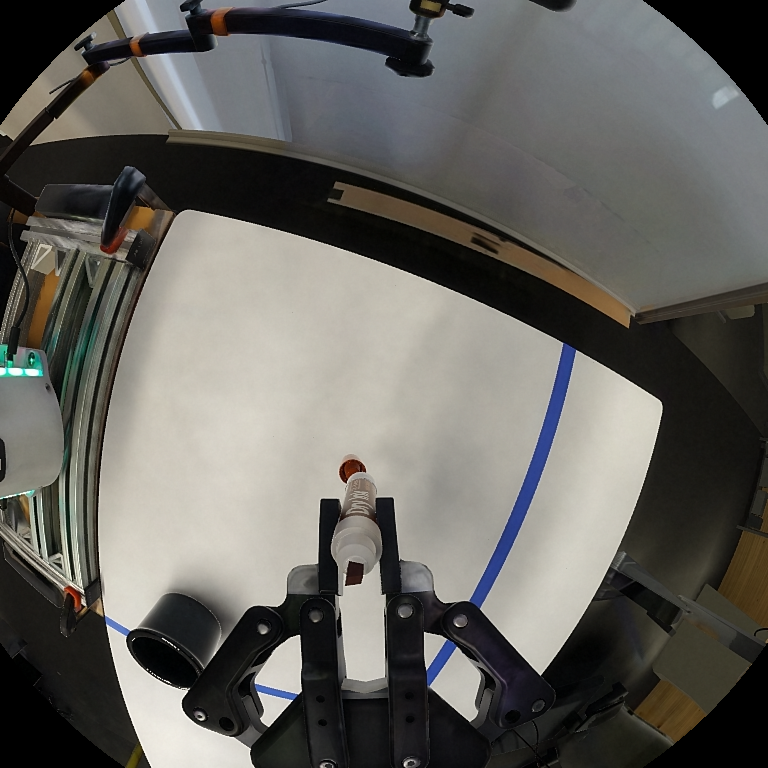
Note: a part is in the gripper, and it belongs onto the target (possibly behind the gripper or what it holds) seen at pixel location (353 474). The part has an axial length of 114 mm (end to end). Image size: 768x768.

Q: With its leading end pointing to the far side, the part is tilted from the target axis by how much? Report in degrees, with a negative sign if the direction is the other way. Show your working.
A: Leading end at (361, 486)
50 mm back along its center line: (359, 511)
If it were straight, that would be at (369, 519)
The difference has a component of 10.0 px to the near side
At about 1.95 px/mm, that's 10.0 / 1.95 = 5.1 mm
Its tail end leans asin(5.1 / 50) = 6° that way, so its leading end points to the far side
=> 6

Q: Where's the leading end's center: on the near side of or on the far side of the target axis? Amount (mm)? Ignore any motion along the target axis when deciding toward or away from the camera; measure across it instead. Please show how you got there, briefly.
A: Leading end at (361, 486), target at (353, 474)
Gap along the axis ≈ 11.5 mm
Pushed straight on, it lands at (360, 480)
Its miss has a component of 6.7 px to the far side
Scale that way ≈ 1.48 px/mm
Offset = 6.7 / 1.48 = 4.5 mm
=> Far side, 4.5 mm

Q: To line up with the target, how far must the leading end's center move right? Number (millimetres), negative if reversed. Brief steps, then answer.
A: Leading end at (361, 486), target at (353, 474)
Gap along the axis ≈ 11.5 mm
Pushed straight on, it lands at (360, 480)
Its miss has a component of 5.8 px right
Scale that way ≈ 1.56 px/mm
Offset = 5.8 / 1.56 = 3.7 mm
=> -3.7

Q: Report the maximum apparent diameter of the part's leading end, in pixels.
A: 30 px

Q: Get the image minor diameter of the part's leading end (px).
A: 28 px

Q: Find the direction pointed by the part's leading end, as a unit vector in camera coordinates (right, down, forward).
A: [-0.05, 0.08, 1.00]
